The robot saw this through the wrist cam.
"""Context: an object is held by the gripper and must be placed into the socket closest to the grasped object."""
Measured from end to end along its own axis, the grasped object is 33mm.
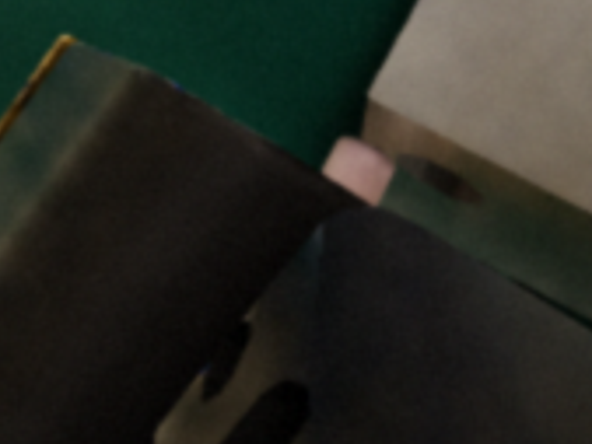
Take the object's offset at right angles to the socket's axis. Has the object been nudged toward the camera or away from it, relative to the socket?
Toward it
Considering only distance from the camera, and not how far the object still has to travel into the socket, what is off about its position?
It is too close to the camera
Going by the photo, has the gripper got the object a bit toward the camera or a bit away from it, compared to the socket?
A bit toward the camera, 3.4 mm.
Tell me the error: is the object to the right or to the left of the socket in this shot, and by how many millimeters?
To the left, 6.3 millimeters
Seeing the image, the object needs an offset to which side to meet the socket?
The right
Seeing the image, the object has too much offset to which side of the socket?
The left
